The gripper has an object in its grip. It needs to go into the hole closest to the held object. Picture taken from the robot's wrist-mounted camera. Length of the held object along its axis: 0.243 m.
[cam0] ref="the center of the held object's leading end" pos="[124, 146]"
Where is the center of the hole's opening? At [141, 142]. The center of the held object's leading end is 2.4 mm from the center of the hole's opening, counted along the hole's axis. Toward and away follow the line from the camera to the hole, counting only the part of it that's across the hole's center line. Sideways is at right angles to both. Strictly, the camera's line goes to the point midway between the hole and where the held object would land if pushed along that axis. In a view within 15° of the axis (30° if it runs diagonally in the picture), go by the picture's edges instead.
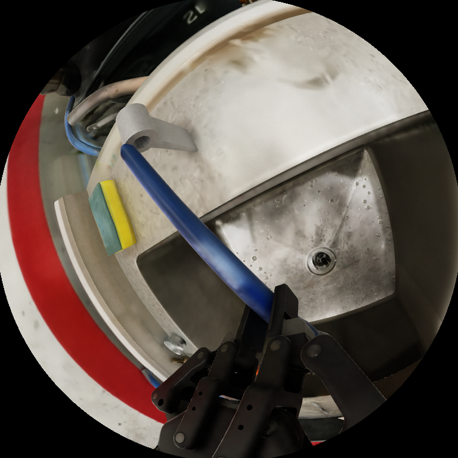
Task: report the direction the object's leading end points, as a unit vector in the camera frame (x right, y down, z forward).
[-0.65, -0.74, -0.19]

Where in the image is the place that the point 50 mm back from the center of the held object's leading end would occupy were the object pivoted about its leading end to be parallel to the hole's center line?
[155, 223]

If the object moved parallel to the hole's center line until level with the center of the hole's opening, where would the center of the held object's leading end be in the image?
[123, 144]

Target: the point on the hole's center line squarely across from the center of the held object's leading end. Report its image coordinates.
[142, 145]

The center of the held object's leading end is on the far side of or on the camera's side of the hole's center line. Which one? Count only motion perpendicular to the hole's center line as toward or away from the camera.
Camera's side

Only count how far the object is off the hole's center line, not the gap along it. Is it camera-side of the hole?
Yes.

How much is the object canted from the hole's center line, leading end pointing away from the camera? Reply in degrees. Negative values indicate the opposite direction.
-2

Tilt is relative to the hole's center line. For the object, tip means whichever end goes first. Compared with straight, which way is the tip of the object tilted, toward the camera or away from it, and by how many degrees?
Toward the camera, 2°

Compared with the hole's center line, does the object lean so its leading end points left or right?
Left

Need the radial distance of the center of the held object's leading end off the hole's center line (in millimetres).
12.9 mm
